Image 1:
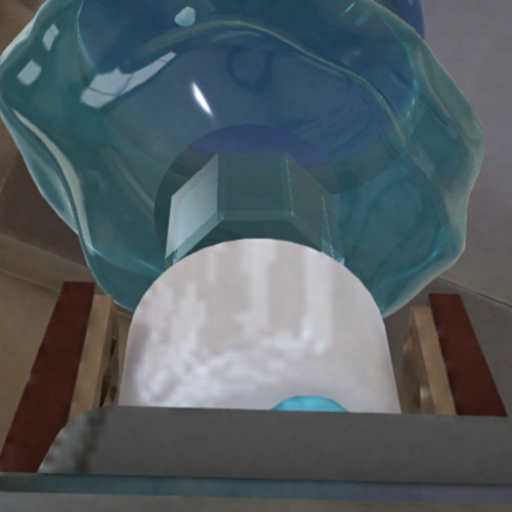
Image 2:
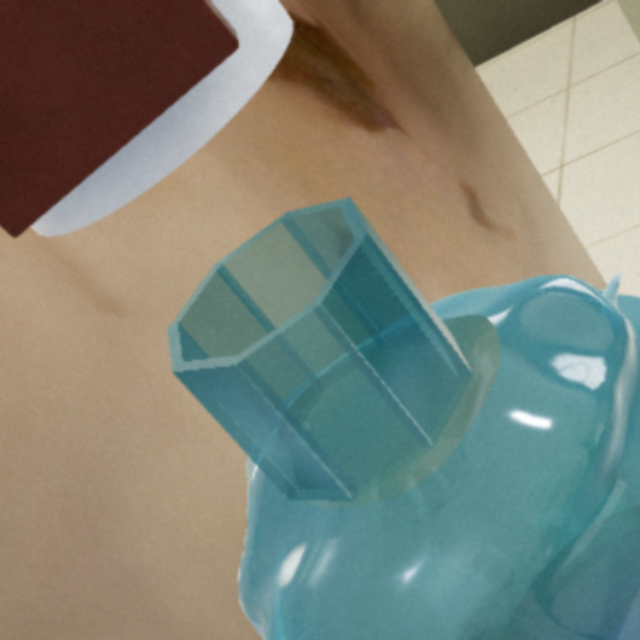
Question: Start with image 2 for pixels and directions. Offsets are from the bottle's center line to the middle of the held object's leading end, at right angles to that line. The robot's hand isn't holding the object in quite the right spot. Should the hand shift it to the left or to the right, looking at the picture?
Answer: It should shift it to the left.
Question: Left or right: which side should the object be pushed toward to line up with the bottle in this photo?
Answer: left
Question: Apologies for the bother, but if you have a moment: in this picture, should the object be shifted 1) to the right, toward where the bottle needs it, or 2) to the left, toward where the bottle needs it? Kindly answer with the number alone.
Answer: 2
